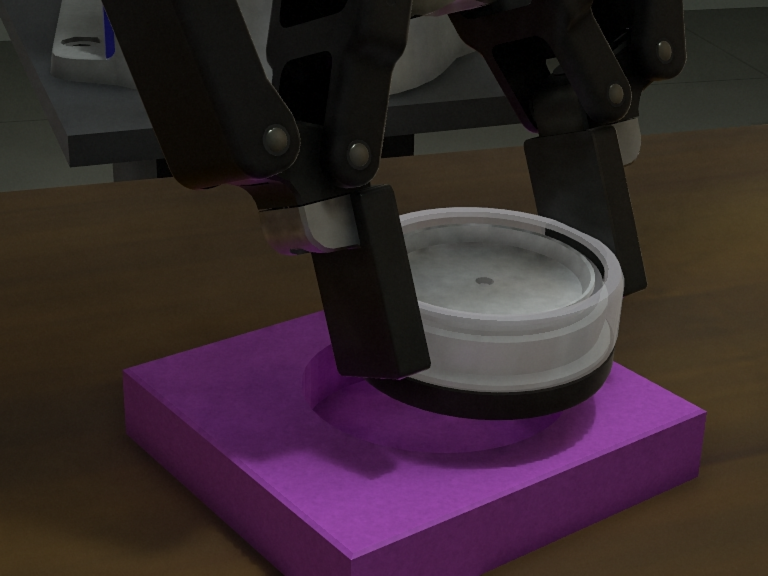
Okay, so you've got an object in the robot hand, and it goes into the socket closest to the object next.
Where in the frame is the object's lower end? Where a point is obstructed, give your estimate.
(478, 353)

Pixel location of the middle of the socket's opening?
(434, 382)

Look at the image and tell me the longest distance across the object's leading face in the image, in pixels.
264

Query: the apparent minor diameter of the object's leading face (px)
125

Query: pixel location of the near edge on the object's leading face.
(477, 421)

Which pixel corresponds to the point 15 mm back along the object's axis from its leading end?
(483, 292)

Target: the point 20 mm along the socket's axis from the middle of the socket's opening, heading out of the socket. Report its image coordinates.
(438, 303)

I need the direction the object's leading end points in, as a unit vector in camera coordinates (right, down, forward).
[-0.04, 0.90, 0.44]

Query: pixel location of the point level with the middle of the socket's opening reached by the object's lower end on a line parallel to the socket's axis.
(476, 399)

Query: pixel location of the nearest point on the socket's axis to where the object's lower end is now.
(436, 337)

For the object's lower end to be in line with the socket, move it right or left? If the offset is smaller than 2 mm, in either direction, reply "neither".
Left

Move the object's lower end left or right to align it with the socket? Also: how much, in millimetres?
9.5 mm left

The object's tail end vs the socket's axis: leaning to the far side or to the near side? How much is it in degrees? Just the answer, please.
1 degree to the near side

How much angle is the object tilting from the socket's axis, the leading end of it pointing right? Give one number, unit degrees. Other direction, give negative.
-1

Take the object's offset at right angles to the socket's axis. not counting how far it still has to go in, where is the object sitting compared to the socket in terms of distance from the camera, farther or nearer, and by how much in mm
nearer, 6.8 mm

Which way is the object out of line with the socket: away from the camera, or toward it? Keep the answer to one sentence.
It is out of line toward the camera.

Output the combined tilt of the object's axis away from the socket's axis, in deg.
2
